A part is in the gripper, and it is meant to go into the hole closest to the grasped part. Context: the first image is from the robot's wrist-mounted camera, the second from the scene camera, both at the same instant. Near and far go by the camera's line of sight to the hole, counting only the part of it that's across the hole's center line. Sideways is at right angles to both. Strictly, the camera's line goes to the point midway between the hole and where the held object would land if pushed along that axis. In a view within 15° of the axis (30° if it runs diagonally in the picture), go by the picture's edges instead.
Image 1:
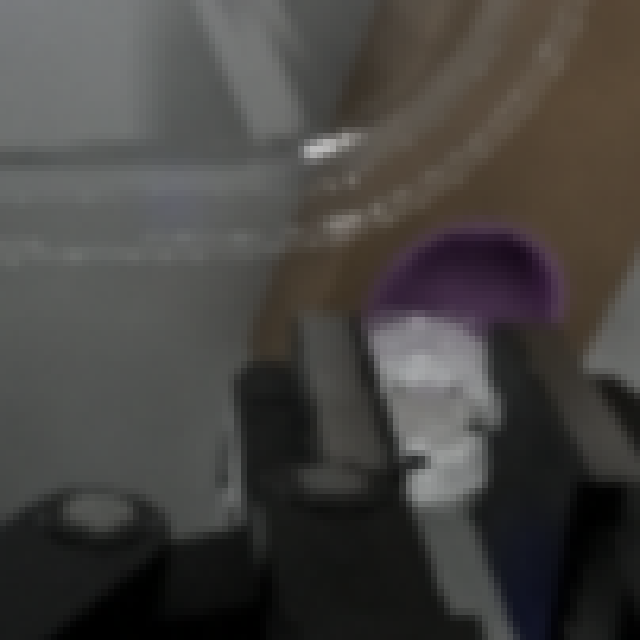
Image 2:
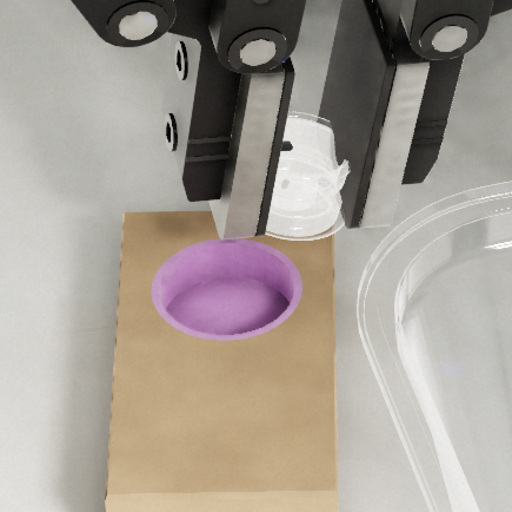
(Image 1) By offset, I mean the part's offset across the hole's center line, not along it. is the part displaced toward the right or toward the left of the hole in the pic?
toward the left

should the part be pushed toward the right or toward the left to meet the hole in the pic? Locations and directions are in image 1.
toward the right

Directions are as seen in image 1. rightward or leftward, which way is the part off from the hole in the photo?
leftward

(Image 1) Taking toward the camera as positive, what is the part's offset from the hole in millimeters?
6.3 mm

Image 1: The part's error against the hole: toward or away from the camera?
Toward

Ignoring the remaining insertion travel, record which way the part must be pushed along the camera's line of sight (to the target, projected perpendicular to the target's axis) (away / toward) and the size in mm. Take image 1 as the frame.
Away, 6.3 mm

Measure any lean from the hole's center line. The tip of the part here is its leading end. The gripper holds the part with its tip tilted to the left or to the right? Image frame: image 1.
The tip is tilted to the right.
